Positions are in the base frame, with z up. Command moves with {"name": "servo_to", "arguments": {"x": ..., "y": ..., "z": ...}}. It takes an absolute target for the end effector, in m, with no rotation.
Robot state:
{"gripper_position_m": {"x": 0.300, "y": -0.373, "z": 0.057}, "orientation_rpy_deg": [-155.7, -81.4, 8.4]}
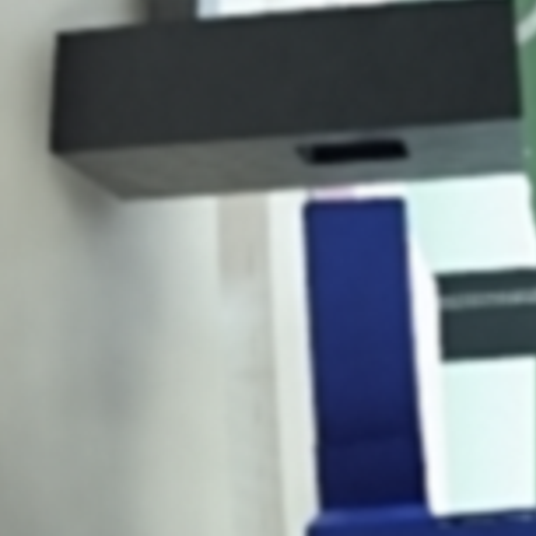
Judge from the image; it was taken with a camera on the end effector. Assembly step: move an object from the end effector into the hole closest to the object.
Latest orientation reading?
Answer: [-155.7, -81.4, 8.4]
